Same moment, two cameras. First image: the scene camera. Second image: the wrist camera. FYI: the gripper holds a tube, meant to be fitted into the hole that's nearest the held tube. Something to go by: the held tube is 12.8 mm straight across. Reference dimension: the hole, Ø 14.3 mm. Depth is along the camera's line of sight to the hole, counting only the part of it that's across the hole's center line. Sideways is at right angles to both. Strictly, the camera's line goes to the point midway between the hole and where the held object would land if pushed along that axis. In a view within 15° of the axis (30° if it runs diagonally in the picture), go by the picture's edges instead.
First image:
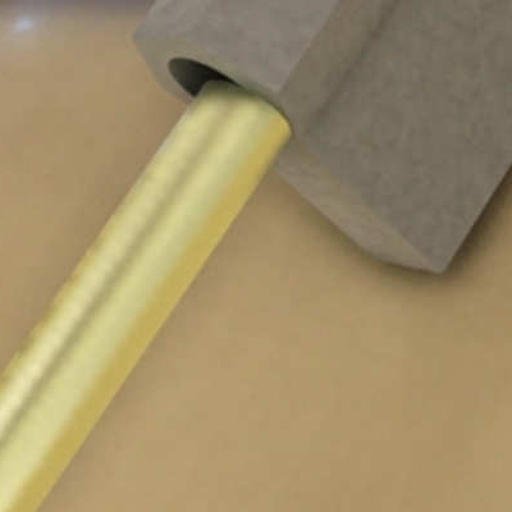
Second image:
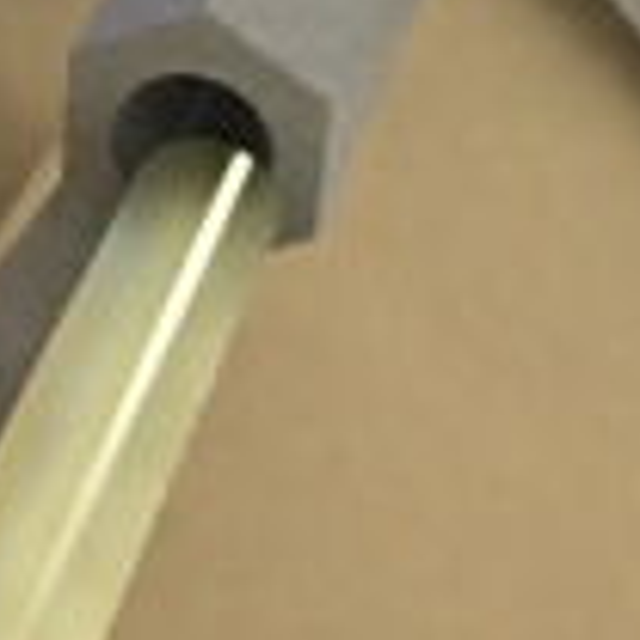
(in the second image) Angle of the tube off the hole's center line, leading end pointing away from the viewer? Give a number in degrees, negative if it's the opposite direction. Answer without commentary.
1.1

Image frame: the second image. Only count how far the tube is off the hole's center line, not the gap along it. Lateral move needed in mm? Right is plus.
-3.3 mm

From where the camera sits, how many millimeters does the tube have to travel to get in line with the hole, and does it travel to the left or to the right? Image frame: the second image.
3.3 mm, to the left

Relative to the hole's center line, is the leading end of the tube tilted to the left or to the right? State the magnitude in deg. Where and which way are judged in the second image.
1.1° left

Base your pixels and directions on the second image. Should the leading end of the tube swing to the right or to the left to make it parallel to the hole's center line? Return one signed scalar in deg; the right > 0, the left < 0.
1.1

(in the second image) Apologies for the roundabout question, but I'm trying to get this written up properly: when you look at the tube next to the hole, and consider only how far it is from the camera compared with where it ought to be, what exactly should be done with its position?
Move it closer to the camera

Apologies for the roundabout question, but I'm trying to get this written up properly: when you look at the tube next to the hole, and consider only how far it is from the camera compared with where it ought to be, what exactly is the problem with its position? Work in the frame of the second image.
It's too far from the camera
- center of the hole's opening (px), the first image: [214, 90]
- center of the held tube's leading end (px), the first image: [246, 110]
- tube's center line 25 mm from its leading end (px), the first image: [140, 264]
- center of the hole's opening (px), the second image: [191, 149]
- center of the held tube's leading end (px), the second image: [205, 205]
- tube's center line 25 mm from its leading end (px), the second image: [135, 354]
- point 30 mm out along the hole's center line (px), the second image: [94, 328]
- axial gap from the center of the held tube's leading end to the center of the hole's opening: 0.6 mm
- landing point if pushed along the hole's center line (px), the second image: [207, 201]
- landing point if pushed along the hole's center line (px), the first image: [249, 106]

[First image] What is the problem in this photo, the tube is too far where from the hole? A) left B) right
B
